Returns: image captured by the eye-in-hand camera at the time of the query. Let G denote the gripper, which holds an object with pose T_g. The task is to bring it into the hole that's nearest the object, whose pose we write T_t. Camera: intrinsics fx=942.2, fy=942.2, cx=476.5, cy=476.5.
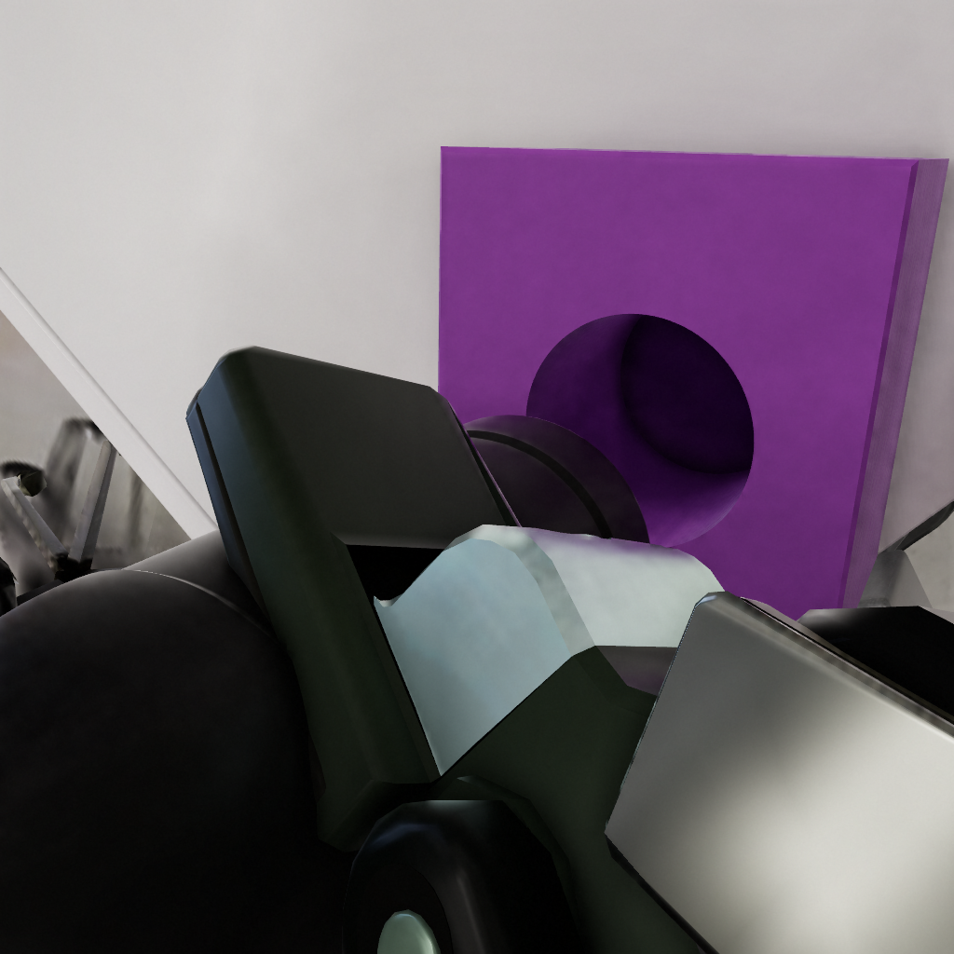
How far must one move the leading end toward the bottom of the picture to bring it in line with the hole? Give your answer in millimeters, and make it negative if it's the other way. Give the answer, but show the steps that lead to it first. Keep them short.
Leading end at [525, 544], hole at [633, 435]
Gap along the axis ≈ 25.2 mm
Pushed straight in, it lands at [605, 483]
Its miss has a component of 52.4 px toward the bottom of the picture
Scale that way ≈ 6.88 px/mm
Offset = 52.4 / 6.88 = 7.6 mm
So: -7.6

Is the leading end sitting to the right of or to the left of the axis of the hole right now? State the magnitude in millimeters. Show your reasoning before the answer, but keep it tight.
Leading end at [525, 544], hole at [633, 435]
Gap along the axis ≈ 25.2 mm
Pushed straight in, it lands at [605, 483]
Its miss has a component of 24.9 px left
Scale that way ≈ 6.88 px/mm
Offset = 24.9 / 6.88 = 3.6 mm
So: 3.6 mm left

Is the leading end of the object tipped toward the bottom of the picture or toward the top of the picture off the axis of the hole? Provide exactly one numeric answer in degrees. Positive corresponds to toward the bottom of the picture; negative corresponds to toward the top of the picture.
3

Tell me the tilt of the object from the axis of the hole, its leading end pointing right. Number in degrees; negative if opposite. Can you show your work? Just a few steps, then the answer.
Leading end at [525, 544]
50 mm back along its center line: [251, 747]
If it were straight, that would be at [228, 772]
The difference has a component of 27.5 px right
At about 11.0 px/mm, that's 27.5 / 11.0 = 2.5 mm
Its rear end leans asin(2.5 / 50) = 3° that way, so its leading end points left
So: -3
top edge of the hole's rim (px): [639, 314]
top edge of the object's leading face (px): [531, 414]
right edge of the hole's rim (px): [755, 452]
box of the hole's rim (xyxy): [526, 314, 753, 548]
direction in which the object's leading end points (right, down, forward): [0.44, -0.23, 0.87]
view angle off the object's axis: 30°
